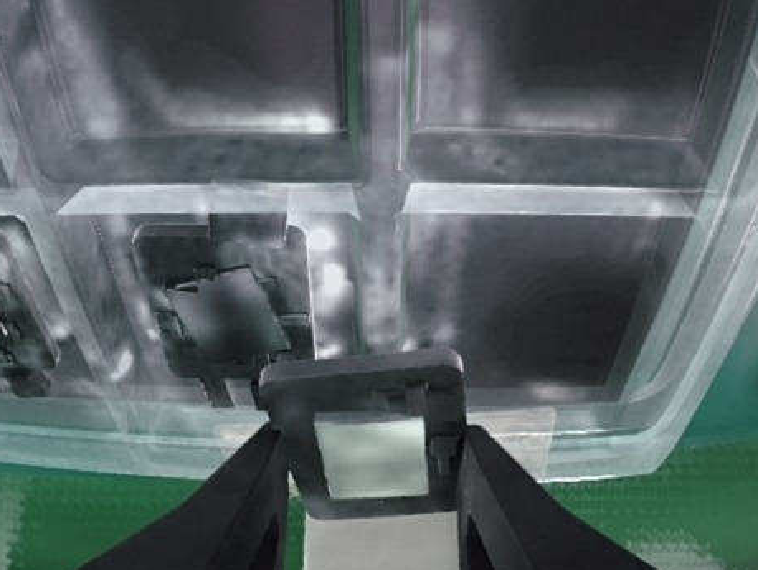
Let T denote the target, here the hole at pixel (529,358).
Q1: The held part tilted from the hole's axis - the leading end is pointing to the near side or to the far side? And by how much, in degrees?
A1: Far side, 6°

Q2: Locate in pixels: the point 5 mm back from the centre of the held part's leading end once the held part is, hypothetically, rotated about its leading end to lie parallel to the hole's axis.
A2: (375, 465)

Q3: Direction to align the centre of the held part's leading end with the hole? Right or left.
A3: Right

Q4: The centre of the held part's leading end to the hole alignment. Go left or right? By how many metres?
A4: Right, 0.026 m

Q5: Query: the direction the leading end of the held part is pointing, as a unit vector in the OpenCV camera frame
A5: [0.00, -0.62, 0.79]

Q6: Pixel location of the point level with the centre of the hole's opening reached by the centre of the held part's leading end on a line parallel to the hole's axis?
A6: (375, 365)

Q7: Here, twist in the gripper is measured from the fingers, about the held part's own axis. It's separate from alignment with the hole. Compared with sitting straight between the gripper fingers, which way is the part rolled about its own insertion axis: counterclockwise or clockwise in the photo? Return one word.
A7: counterclockwise

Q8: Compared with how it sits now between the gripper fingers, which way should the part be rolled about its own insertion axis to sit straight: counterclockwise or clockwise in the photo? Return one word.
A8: clockwise

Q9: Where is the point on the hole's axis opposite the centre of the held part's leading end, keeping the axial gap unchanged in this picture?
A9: (541, 429)

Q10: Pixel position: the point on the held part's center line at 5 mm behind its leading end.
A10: (375, 463)

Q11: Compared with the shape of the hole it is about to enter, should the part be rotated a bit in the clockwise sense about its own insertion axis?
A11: Yes

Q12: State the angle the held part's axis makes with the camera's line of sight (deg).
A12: 52°
